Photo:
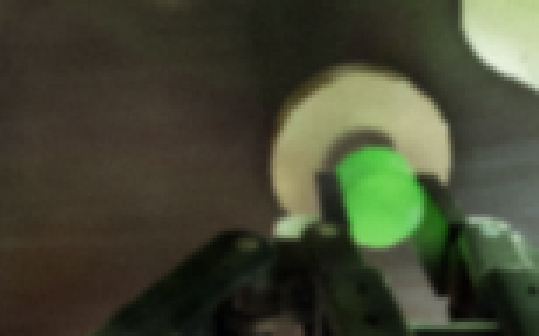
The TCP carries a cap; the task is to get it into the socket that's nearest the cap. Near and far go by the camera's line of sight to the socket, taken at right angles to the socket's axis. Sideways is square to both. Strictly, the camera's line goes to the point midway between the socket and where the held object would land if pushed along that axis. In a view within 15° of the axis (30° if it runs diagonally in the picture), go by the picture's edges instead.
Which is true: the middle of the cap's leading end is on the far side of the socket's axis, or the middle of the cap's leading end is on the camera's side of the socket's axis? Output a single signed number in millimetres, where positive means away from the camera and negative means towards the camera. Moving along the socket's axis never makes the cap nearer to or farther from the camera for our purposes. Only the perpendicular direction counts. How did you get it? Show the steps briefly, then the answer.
Leading end at x=370, y=183, socket at x=361, y=166
Gap along the axis ≈ 11.5 mm
Pushed straight in, it lands at x=364, y=170
Its miss has a component of 4.4 px away from the camera
Scale that way ≈ 2.76 px/mm
Offset = 4.4 / 2.76 = 1.6 mm
Final answer: 1.6
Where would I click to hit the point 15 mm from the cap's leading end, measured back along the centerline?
x=379, y=205
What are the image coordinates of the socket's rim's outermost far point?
x=377, y=198
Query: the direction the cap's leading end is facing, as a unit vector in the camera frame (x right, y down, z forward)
[-0.08, -0.47, 0.88]
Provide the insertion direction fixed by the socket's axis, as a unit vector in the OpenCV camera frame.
[-0.09, -0.43, 0.90]
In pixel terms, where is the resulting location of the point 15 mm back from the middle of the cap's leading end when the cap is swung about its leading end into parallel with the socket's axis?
x=380, y=203
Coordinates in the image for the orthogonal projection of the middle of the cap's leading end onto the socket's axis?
x=368, y=179
